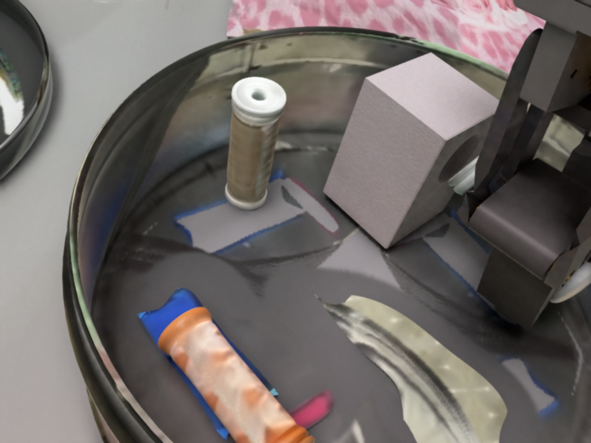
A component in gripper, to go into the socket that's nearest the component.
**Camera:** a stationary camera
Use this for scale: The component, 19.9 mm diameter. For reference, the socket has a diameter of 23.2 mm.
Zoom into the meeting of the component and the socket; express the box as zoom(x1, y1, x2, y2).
zoom(340, 100, 580, 340)
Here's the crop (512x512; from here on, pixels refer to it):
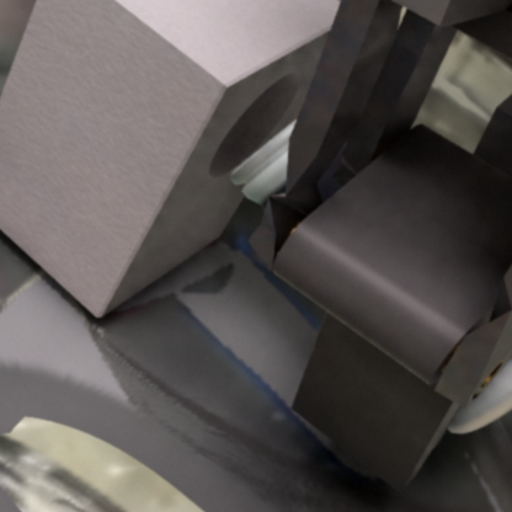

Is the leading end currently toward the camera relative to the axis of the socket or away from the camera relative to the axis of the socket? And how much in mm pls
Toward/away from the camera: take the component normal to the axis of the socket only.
toward, 0.1 mm

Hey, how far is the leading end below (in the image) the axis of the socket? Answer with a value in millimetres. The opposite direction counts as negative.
-0.1

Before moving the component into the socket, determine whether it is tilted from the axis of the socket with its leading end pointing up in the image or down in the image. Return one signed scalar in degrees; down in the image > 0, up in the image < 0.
-11

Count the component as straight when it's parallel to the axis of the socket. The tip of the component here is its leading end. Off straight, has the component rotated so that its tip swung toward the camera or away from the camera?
Toward the camera

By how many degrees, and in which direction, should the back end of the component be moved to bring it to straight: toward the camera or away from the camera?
12°, toward the camera

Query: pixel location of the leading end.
[273, 139]

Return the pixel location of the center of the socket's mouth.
[254, 126]

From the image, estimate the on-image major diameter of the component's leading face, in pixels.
118 px

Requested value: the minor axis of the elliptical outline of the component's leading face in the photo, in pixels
3 px

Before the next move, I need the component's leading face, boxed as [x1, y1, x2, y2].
[228, 101, 319, 176]

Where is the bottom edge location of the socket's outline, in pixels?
[211, 177]

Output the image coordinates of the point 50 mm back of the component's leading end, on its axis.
[467, 361]

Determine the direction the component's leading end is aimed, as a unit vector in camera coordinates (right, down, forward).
[-0.62, -0.77, 0.14]

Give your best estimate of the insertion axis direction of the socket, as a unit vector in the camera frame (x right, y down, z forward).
[-0.66, -0.65, 0.38]

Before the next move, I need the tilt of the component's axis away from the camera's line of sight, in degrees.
88 degrees

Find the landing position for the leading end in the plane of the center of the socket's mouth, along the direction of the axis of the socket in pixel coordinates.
[255, 125]
